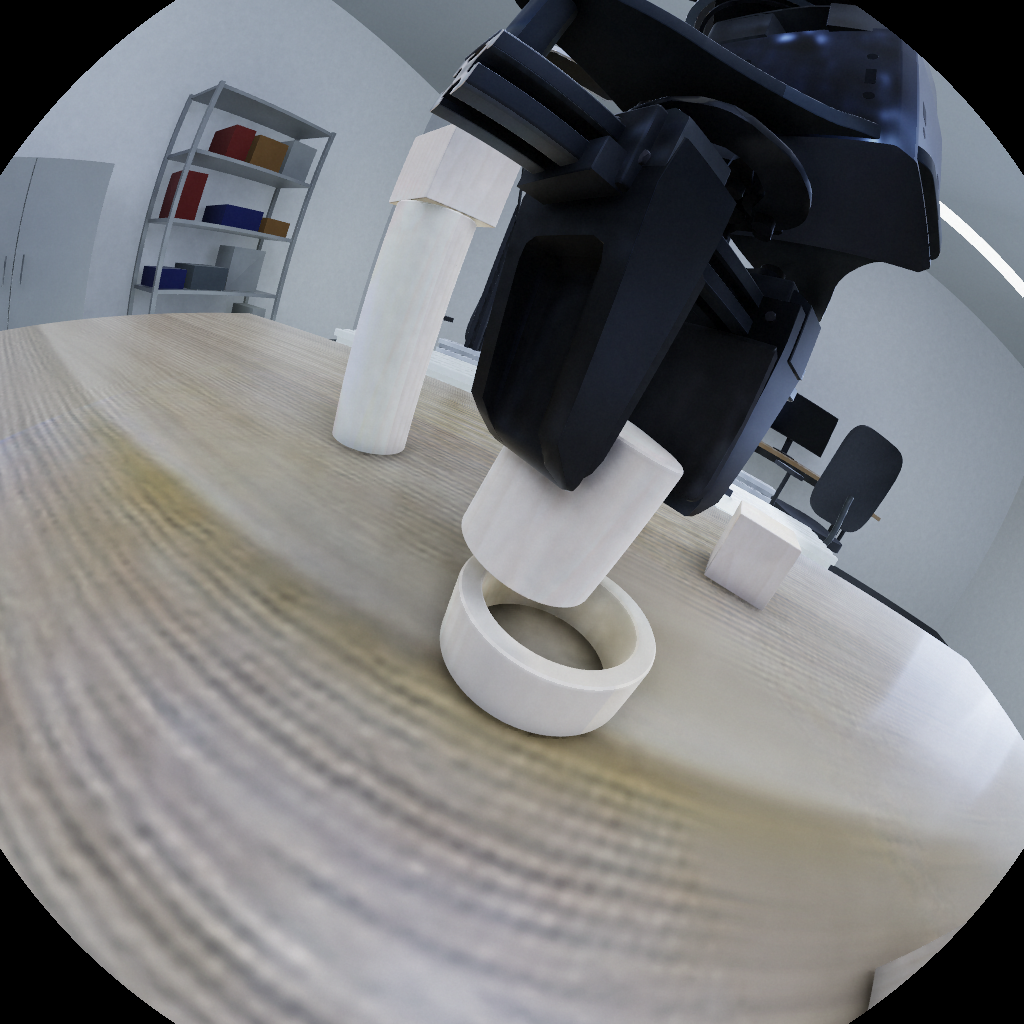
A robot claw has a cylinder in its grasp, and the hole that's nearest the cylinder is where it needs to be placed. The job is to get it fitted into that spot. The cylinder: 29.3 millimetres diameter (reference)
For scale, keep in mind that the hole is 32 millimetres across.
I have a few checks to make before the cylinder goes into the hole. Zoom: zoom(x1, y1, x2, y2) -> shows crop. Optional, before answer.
zoom(310, 430, 660, 780)
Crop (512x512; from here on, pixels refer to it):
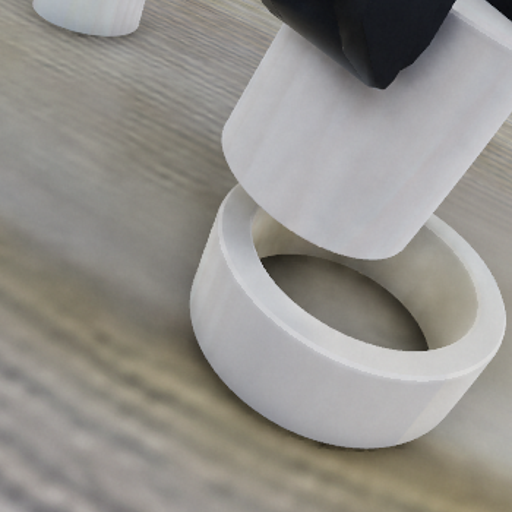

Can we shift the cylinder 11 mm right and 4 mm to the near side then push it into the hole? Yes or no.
No. Swing the cylinder's rear end 9° left, pivoting on its lower end. Then make that move, and slide it straight in.
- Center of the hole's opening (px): [371, 255]
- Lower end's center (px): [318, 180]
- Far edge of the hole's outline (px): [390, 201]
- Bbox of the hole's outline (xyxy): [253, 182, 480, 348]
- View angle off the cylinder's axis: 63°
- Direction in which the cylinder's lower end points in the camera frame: [-0.49, 0.77, 0.41]
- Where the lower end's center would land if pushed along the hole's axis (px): [306, 207]
